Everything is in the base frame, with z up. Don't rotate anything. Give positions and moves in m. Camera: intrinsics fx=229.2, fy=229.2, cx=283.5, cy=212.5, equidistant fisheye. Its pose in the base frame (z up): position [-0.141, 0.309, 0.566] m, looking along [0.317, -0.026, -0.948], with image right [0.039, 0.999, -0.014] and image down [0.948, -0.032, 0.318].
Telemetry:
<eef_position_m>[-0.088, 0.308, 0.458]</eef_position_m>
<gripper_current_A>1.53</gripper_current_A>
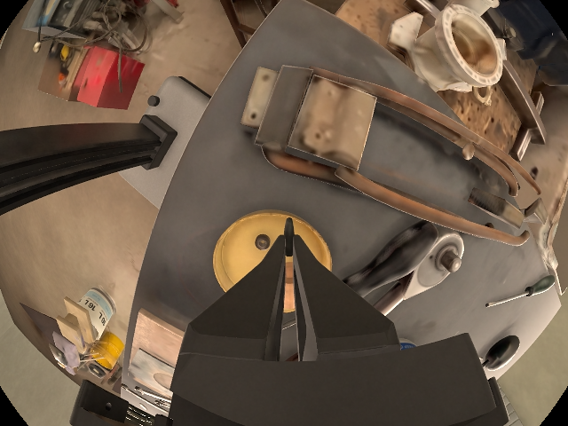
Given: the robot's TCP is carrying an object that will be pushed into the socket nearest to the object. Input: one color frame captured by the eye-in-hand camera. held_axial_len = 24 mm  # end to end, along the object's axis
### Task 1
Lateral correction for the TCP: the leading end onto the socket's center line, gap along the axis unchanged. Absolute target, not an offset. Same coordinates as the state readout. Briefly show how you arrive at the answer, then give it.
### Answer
Now at [-0.088, 0.308, 0.458]
Move by [-0.001, 0.000, -0.004]
x: -0.088 - 0.001 = -0.089
y: 0.308 + 0.000 = 0.308
z: 0.458 - 0.004 = 0.454
Answer: [-0.089, 0.308, 0.454]
